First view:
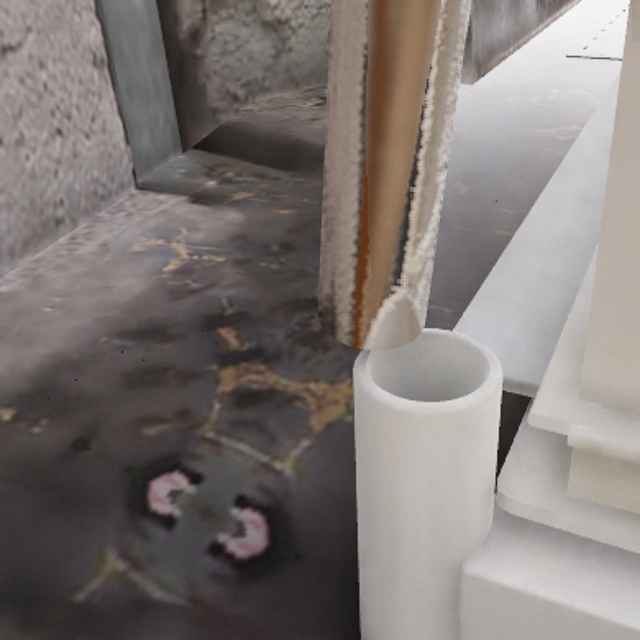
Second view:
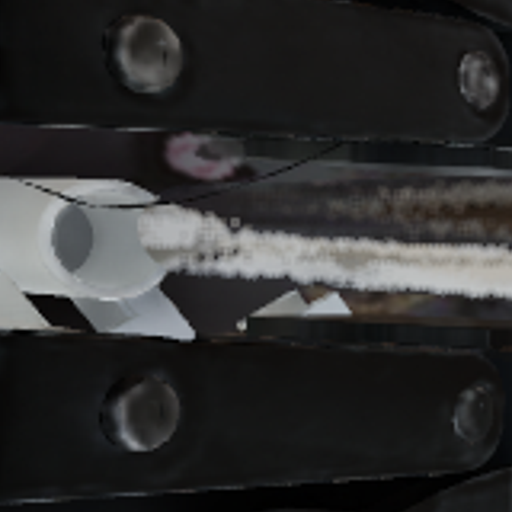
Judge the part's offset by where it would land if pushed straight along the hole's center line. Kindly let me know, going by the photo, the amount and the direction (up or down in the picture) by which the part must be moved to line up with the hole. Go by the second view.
Down, 2 mm
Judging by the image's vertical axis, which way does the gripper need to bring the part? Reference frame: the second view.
Down
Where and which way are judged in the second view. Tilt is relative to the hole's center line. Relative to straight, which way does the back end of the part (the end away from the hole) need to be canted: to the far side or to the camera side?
Far side
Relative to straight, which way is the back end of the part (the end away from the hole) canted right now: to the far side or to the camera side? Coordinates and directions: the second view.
Camera side
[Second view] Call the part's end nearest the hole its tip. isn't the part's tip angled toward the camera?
no
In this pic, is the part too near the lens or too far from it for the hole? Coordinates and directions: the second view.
Too far
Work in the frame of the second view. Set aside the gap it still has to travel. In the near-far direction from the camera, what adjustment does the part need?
Move it nearer the camera.
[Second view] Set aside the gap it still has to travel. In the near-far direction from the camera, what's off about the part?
It's too far from the camera.
